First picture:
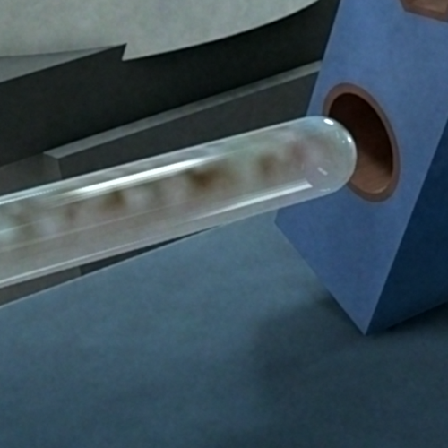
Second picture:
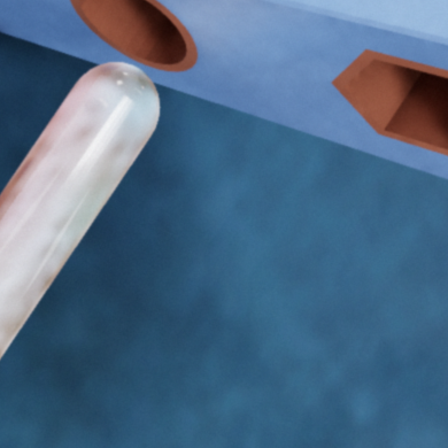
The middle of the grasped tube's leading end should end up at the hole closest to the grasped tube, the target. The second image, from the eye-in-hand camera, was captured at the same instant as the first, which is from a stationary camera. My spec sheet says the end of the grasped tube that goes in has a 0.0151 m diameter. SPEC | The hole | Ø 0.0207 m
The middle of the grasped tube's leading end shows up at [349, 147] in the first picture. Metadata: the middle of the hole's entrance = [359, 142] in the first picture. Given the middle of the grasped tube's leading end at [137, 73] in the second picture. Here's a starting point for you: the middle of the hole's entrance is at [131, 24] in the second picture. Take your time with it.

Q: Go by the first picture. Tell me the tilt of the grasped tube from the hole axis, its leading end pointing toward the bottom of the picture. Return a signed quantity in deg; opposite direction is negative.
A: 5
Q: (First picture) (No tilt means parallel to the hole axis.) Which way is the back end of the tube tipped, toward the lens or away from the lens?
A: Away from the lens
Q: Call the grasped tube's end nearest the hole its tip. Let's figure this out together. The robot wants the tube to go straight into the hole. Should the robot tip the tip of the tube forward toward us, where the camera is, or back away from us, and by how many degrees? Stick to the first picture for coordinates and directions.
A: Back away from us, 2 degrees.
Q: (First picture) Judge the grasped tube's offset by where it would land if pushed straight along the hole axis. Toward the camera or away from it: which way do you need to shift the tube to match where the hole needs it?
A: Away
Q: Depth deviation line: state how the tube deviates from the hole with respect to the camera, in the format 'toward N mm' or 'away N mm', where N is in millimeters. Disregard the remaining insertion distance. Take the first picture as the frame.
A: toward 5 mm
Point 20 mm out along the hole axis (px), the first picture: [277, 173]
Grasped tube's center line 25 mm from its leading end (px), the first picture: [238, 177]
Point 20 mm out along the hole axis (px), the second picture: [65, 128]
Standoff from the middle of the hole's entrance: 6 mm
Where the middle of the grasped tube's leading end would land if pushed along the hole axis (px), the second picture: [158, 41]
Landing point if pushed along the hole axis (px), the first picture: [373, 137]
